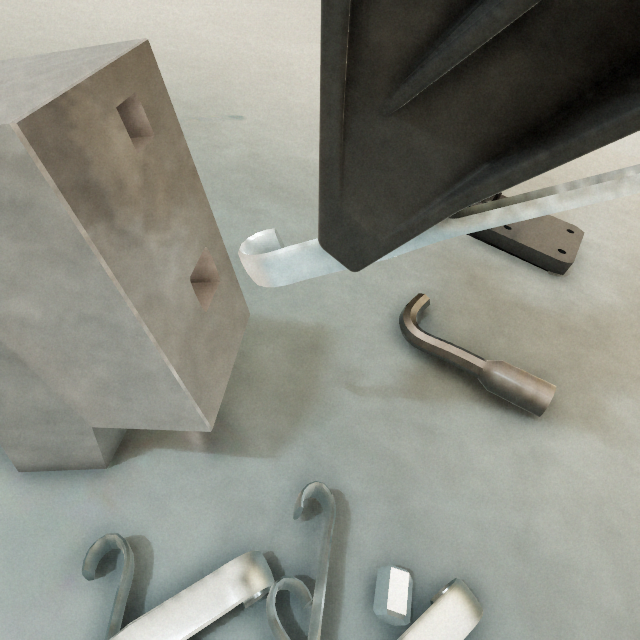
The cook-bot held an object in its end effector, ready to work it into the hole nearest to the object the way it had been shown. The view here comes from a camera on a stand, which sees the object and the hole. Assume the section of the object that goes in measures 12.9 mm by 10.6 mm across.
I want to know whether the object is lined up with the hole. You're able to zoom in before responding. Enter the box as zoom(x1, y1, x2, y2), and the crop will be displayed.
zoom(140, 160, 360, 380)
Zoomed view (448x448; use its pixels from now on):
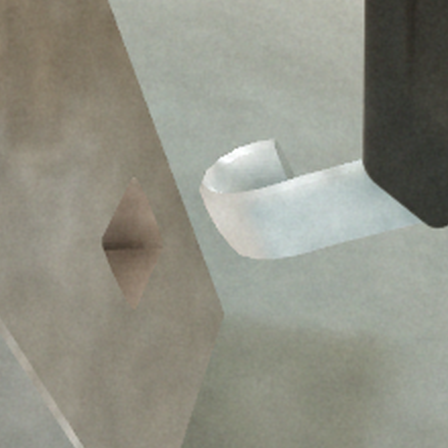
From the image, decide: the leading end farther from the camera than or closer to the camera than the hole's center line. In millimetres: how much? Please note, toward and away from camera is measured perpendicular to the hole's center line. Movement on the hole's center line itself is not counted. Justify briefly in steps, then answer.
Leading end at (214, 212), hole at (134, 243)
Gap along the axis ≈ 12.7 mm
Pushed straight in, it lands at (122, 216)
Its miss has a component of 9.9 px closer to the camera
Scale that way ≈ 3.43 px/mm
Offset = 9.9 / 3.43 = 2.9 mm
Answer: 2.9 mm closer
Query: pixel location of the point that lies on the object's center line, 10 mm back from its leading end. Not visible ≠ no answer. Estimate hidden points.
(287, 194)
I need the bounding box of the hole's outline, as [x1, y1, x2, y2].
[98, 171, 164, 315]
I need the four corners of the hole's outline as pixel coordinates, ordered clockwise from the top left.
(135, 171), (164, 242), (133, 315), (98, 243)
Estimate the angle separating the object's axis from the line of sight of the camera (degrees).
68
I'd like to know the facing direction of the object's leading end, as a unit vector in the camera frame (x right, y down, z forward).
[-0.95, 0.19, 0.25]
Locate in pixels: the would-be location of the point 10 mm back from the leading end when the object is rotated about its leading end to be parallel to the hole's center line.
(290, 209)
